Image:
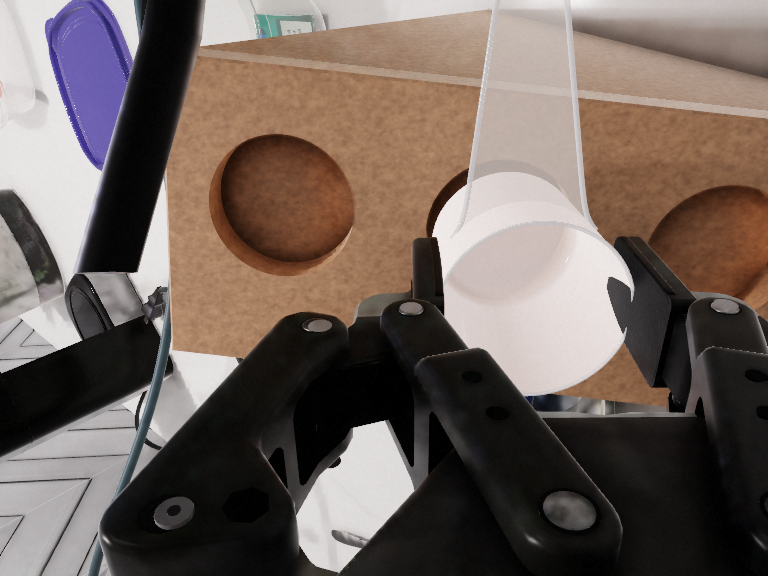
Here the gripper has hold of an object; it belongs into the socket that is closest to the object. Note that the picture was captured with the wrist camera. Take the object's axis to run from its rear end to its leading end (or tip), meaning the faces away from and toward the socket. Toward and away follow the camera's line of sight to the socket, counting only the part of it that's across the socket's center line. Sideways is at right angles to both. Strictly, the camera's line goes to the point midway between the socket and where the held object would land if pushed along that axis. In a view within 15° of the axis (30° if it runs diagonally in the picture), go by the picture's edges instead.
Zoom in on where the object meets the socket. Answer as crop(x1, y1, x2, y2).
crop(400, 100, 640, 340)
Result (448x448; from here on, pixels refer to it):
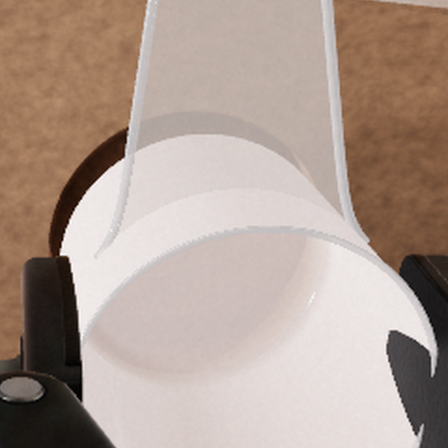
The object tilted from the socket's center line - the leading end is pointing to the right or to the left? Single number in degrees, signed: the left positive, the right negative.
1
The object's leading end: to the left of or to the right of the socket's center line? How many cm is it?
0.03 cm right
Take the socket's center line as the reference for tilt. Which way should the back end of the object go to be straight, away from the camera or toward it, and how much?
Toward the camera, 4 degrees.
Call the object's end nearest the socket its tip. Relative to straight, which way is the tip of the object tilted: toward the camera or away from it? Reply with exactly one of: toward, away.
toward
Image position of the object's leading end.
(192, 259)
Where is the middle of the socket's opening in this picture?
(185, 248)
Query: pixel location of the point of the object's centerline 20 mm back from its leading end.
(212, 310)
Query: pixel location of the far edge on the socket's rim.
(227, 365)
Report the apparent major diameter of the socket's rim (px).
280
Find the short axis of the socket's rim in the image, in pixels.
258
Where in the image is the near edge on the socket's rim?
(140, 121)
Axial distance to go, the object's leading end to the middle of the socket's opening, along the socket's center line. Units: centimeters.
0.61 cm
